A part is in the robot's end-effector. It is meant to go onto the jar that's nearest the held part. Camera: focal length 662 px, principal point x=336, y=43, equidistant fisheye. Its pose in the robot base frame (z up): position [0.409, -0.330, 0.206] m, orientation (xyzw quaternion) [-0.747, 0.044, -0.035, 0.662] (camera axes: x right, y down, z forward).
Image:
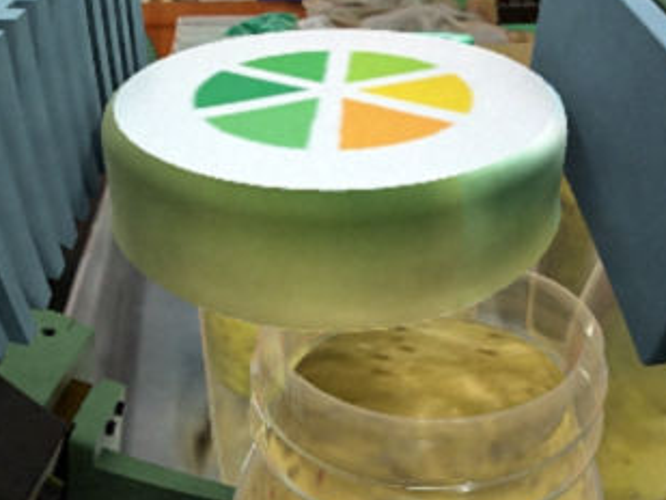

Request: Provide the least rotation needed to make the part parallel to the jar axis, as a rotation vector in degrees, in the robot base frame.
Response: [-9, 1, 0]
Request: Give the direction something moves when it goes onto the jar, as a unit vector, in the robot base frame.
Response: [0.00, 0.00, -1.00]
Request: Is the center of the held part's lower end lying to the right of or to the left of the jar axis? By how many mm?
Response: Left, 12.4 mm
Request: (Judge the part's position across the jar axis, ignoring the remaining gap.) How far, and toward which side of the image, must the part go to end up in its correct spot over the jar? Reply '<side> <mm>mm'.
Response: right 12.4mm
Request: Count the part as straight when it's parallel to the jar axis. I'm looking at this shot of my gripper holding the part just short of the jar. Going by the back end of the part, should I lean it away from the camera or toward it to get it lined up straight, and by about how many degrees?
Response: Away from the camera, 9°
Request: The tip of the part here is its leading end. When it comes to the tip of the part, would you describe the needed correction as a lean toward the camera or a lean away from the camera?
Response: Toward
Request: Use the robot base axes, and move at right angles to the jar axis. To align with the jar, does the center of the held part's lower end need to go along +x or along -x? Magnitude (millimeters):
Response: +x, 12.3 mm
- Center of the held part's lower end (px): x=334, y=188
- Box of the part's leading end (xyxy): [111, 107, 559, 335]
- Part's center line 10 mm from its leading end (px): x=334, y=110
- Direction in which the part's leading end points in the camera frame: [0.01, 0.96, 0.28]
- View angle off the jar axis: 59°
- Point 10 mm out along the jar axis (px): x=437, y=253
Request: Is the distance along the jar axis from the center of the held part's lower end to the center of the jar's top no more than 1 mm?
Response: No
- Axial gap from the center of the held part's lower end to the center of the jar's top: 18.7 mm
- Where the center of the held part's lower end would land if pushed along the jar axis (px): x=335, y=324
